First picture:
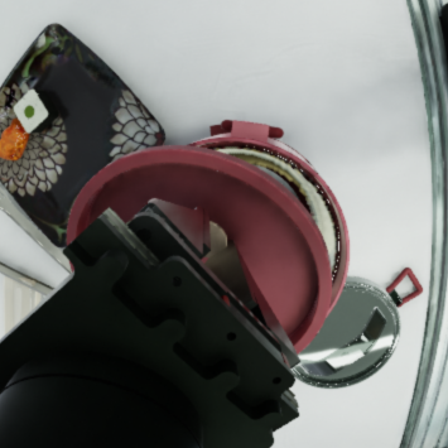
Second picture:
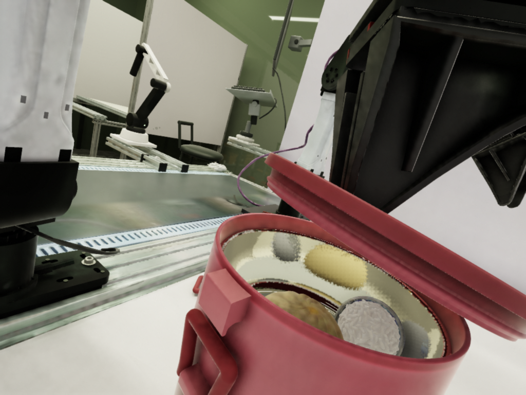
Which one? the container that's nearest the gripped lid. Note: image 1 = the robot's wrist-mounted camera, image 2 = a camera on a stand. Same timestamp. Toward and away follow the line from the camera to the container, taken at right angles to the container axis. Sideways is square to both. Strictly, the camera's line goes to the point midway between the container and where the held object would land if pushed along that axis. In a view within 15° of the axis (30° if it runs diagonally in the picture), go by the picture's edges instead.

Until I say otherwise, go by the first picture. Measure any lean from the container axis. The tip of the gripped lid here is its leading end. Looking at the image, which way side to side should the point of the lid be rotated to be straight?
Left

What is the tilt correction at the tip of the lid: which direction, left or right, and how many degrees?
Left, 2°

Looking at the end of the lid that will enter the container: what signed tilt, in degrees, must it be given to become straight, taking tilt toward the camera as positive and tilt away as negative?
-15°

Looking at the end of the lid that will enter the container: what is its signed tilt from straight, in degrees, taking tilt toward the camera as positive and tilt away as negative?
15°
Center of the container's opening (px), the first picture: (228, 260)
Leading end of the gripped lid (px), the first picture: (195, 269)
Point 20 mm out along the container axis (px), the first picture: (225, 274)
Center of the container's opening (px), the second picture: (333, 260)
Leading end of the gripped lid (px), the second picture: (370, 245)
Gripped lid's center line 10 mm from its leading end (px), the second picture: (380, 230)
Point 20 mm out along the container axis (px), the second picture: (344, 231)
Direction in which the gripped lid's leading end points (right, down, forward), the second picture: [-0.51, 0.85, 0.12]
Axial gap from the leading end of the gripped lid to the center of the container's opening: 20 mm
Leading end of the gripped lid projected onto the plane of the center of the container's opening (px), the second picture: (357, 276)
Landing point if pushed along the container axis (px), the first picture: (201, 257)

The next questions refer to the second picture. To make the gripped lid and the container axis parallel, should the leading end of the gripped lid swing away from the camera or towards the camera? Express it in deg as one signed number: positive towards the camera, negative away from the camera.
-11

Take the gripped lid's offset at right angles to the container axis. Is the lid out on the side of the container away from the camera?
No

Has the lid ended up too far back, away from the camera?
No
